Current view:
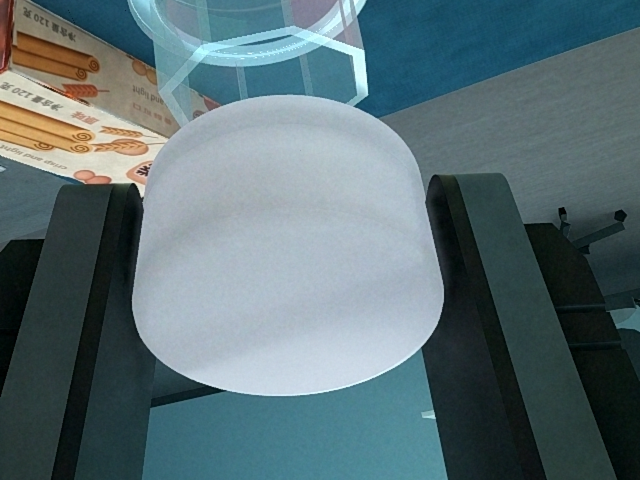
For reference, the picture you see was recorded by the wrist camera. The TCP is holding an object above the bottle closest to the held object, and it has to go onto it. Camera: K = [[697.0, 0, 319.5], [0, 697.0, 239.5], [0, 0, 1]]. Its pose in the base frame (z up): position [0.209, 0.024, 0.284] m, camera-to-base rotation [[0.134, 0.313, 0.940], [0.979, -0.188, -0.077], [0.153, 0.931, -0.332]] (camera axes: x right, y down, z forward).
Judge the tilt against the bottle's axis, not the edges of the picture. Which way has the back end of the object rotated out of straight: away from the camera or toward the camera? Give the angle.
Toward the camera, 21°
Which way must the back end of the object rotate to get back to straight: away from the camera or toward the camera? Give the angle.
Away from the camera, 21°
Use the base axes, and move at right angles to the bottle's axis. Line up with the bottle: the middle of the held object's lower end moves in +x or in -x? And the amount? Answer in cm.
0.0 cm
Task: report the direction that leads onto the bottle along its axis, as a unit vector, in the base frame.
[0.00, 0.00, -1.00]
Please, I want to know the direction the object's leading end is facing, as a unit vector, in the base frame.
[0.36, 0.03, -0.93]
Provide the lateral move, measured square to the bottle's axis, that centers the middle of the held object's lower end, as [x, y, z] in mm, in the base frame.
[0.0, 0.0, 0.0]
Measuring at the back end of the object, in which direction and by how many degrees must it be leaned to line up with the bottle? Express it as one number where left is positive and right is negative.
-4°
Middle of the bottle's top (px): (268, 94)
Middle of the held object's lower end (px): (285, 204)
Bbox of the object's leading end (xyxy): [144, 94, 421, 286]
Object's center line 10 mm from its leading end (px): (288, 271)
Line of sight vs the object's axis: 47 degrees
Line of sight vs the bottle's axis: 58 degrees
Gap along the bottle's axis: 1.5 cm
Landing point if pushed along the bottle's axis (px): (268, 94)
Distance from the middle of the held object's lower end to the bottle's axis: 0.0 cm
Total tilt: 21 degrees
